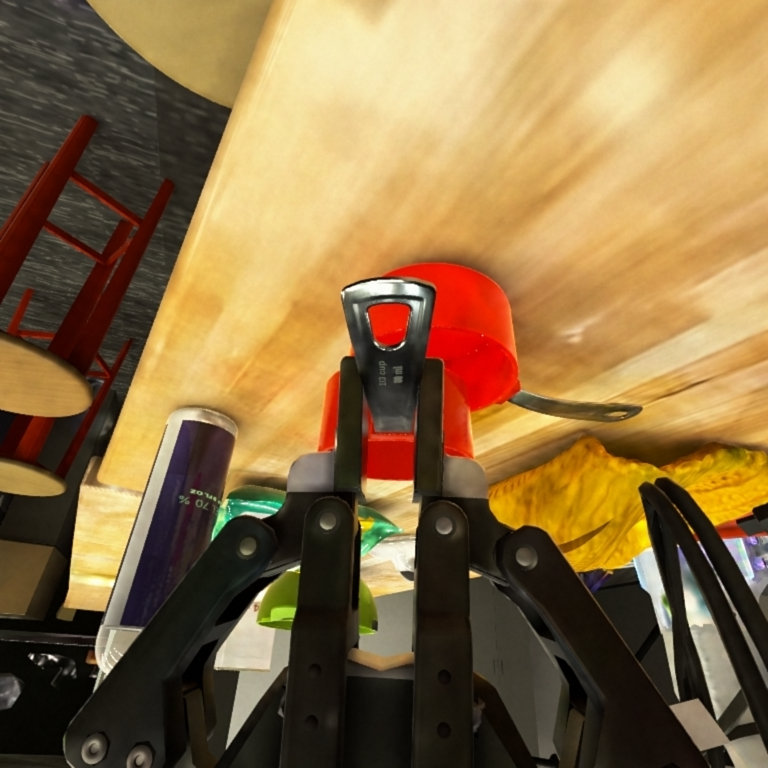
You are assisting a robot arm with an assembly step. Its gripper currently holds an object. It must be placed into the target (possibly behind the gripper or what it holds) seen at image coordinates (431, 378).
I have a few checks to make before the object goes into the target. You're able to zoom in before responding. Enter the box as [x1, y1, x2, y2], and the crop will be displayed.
[210, 190, 650, 630]
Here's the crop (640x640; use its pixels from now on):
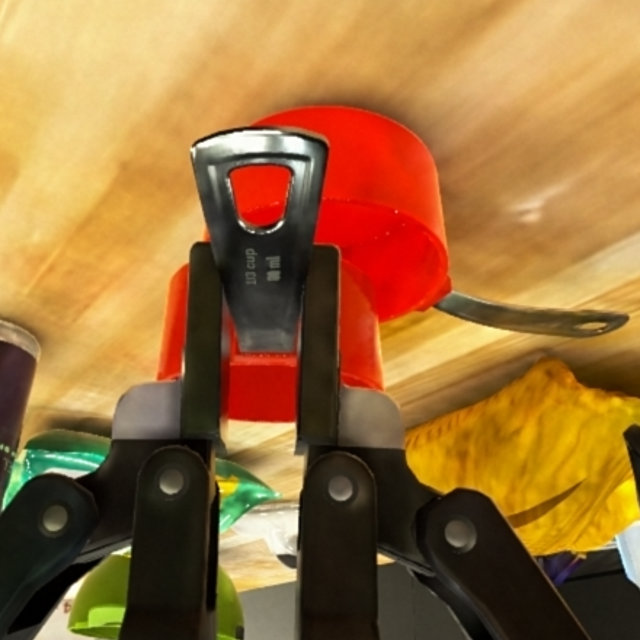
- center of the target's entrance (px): (321, 274)
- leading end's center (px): (271, 289)
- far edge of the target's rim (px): (316, 328)
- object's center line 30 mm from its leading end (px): (268, 389)
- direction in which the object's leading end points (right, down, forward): [0.03, -0.91, 0.41]
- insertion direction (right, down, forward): [0.06, -0.86, 0.51]
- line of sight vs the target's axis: 58 degrees
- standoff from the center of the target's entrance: 0.006 m
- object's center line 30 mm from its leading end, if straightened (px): (265, 384)
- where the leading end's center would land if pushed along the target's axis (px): (271, 272)
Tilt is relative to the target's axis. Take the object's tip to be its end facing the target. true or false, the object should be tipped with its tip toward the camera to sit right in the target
false
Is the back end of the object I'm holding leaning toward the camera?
No.
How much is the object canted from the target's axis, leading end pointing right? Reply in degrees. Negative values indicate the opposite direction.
-1
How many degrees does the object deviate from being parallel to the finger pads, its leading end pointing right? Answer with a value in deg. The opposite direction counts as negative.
0
